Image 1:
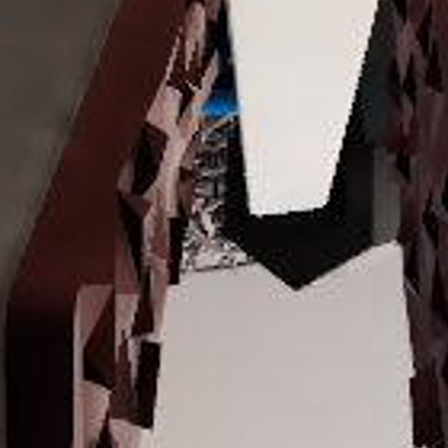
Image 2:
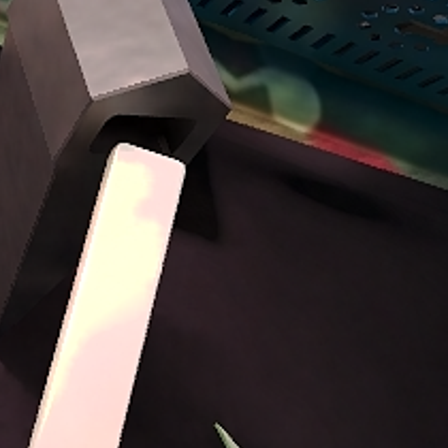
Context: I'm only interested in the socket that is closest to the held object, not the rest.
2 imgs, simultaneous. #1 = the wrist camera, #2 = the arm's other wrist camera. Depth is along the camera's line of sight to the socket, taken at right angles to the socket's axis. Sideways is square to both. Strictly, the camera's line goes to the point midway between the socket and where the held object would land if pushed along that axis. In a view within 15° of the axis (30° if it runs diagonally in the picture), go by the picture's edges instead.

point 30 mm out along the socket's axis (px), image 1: [201, 210]
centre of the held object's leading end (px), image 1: [287, 196]
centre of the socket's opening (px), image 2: [142, 136]
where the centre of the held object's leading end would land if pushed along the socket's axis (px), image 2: [140, 135]
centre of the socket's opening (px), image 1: [296, 192]
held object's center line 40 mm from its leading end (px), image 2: [88, 390]
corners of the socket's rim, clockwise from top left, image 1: [249, 159], [346, 163], [345, 228], [248, 221]
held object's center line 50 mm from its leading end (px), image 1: [292, 121]
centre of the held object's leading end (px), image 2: [148, 157]

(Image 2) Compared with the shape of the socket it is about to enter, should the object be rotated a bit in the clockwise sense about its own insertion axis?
Yes
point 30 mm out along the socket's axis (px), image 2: [201, 297]

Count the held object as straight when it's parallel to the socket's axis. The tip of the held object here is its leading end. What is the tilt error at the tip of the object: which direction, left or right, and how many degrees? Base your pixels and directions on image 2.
Right, 29°

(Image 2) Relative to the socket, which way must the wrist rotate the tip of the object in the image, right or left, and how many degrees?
Left, 29 degrees
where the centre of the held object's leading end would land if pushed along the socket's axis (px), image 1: [298, 194]

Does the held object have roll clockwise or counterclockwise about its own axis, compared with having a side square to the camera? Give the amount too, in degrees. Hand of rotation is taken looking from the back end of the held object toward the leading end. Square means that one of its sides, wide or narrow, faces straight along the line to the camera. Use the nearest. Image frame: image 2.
clockwise, 10 deg

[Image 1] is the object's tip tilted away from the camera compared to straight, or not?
yes
